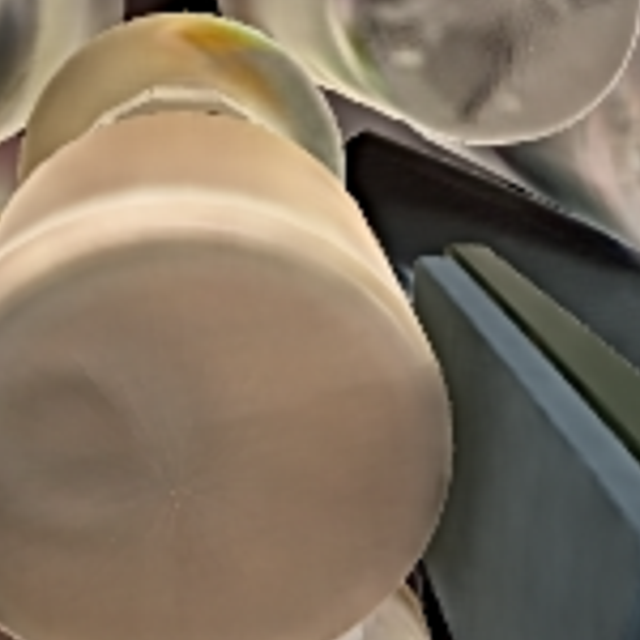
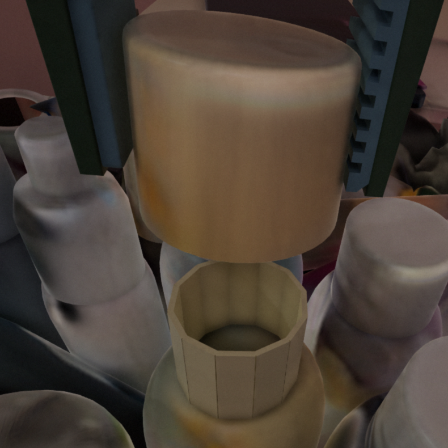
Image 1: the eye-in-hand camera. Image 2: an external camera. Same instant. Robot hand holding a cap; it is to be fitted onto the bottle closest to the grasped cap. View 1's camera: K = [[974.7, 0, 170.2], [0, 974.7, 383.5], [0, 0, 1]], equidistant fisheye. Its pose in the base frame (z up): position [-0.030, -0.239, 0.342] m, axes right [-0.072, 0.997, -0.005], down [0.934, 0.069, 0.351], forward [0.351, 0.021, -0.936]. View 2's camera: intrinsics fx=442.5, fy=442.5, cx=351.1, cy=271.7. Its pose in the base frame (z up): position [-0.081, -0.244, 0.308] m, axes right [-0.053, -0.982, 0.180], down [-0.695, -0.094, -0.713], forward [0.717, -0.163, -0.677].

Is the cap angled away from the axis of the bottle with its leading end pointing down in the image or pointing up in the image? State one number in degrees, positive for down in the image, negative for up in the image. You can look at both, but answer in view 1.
-5
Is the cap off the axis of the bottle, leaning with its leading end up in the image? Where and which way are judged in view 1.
yes
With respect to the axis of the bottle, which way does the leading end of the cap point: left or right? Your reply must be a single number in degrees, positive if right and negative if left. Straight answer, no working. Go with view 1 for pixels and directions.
0
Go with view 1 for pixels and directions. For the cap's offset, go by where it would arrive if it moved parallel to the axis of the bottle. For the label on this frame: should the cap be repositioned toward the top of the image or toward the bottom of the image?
Top
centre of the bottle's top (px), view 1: [182, 234]
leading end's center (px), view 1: [182, 312]
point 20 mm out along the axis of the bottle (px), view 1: [183, 273]
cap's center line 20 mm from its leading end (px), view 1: [184, 406]
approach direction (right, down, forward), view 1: [0.01, -0.35, 0.94]
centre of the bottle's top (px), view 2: [240, 300]
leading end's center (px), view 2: [243, 206]
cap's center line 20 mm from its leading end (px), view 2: [245, 111]
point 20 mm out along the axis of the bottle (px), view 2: [241, 239]
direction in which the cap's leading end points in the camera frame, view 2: [-0.17, 0.77, 0.61]
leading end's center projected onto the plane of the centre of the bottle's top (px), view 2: [241, 294]
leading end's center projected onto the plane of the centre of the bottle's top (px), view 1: [181, 250]
